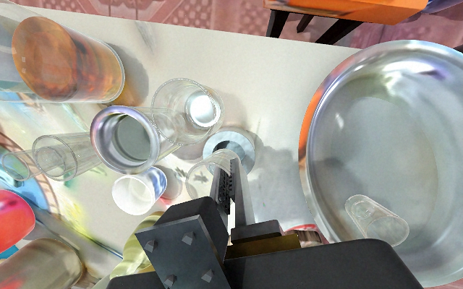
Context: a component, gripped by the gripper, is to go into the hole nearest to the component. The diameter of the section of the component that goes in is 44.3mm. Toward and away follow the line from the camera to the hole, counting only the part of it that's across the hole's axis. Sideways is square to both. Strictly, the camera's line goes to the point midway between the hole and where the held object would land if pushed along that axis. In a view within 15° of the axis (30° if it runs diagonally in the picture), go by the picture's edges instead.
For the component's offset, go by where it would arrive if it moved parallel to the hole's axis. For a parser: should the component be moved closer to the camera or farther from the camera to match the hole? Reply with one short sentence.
It should be moved closer to the camera.
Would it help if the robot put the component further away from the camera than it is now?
No
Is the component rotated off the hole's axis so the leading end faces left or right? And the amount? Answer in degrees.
Right, 5°
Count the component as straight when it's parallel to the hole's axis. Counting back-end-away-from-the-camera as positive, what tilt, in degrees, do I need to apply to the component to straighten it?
-4 degrees
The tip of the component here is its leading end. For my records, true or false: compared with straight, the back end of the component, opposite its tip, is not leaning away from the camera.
False
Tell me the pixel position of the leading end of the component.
[225, 163]
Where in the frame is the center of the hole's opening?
[228, 157]
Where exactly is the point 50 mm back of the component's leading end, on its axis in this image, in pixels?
[212, 184]
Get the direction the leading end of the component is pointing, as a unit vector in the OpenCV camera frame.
[0.21, -0.27, 0.94]
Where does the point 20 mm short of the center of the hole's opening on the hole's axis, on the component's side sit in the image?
[226, 162]
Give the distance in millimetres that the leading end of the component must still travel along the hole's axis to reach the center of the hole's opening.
Unclear from this far: probably 5 to 27 mm. A closer look would settle it.
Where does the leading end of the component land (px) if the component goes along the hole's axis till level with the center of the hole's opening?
[227, 158]
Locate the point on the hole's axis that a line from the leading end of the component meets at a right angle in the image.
[226, 161]
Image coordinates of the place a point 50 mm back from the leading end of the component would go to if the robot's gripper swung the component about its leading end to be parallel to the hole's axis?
[217, 183]
